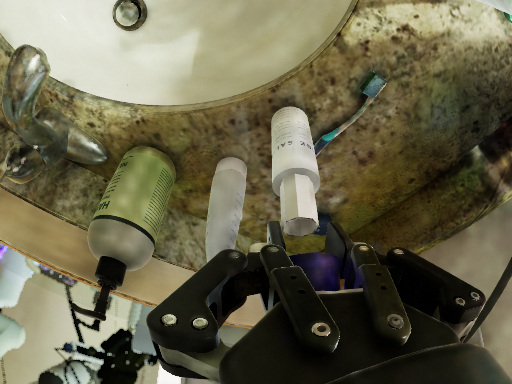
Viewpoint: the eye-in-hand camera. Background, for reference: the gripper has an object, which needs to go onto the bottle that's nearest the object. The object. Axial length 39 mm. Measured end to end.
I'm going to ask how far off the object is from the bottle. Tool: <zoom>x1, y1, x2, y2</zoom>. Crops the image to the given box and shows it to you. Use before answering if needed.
<zoom>260, 180, 370, 290</zoom>
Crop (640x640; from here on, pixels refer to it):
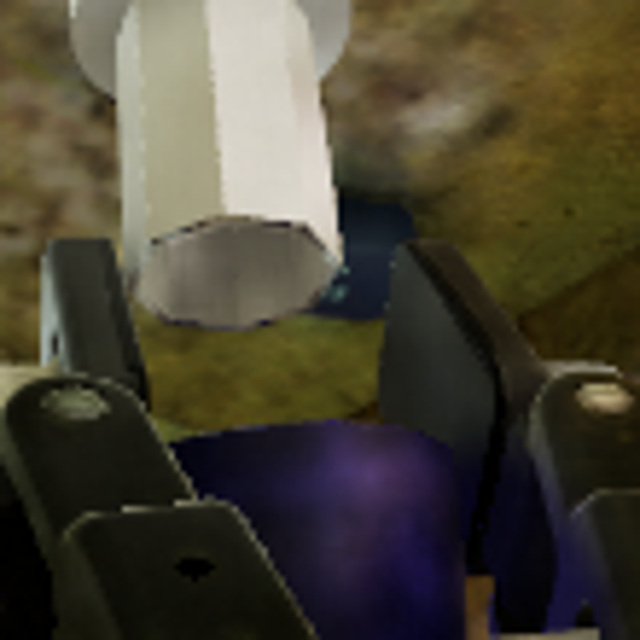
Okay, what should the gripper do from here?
Swing the object's back end 10° closer to the camera, pivoting on its leading end. Shift the object 3.5 mm left and 2.2 mm closer to the camera. Then push it straight on.
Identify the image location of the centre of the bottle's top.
[234, 276]
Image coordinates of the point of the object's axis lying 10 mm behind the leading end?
[287, 570]
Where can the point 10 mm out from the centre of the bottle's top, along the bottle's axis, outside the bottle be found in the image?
[240, 355]
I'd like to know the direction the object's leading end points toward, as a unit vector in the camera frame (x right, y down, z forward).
[0.02, -0.85, 0.52]
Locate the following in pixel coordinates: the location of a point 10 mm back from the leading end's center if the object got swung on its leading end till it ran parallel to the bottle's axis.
[289, 564]
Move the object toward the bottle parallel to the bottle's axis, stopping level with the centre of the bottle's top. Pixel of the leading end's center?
[266, 284]
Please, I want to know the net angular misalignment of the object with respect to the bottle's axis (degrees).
10
